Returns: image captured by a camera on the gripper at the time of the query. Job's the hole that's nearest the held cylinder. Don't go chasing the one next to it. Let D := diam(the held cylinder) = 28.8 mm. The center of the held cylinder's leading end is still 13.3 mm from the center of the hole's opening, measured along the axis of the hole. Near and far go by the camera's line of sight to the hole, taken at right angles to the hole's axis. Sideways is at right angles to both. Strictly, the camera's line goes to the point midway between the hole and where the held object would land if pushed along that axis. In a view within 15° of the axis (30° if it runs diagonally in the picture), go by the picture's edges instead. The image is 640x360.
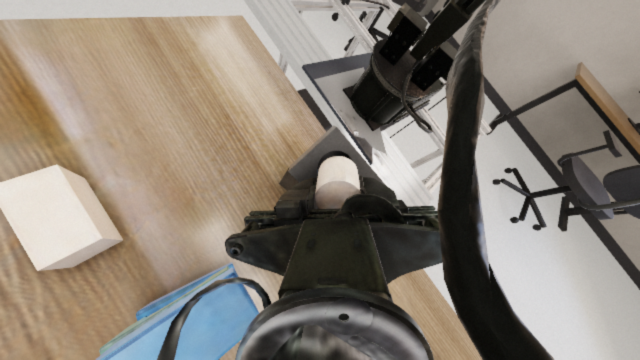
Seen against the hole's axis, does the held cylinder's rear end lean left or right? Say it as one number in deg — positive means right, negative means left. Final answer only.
-12.7
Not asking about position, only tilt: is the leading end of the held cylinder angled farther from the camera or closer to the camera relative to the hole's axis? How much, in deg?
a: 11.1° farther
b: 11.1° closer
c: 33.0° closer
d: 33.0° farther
b
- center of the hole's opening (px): [335, 169]
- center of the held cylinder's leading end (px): [337, 173]
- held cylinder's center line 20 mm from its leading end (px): [338, 189]
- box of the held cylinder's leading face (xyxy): [318, 155, 357, 188]
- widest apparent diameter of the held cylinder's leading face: 39 px
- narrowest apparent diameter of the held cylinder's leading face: 33 px
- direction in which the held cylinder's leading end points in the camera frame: [0.07, -0.56, 0.83]
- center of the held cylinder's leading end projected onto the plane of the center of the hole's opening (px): [335, 168]
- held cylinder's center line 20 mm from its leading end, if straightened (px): [342, 182]
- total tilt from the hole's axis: 16.8°
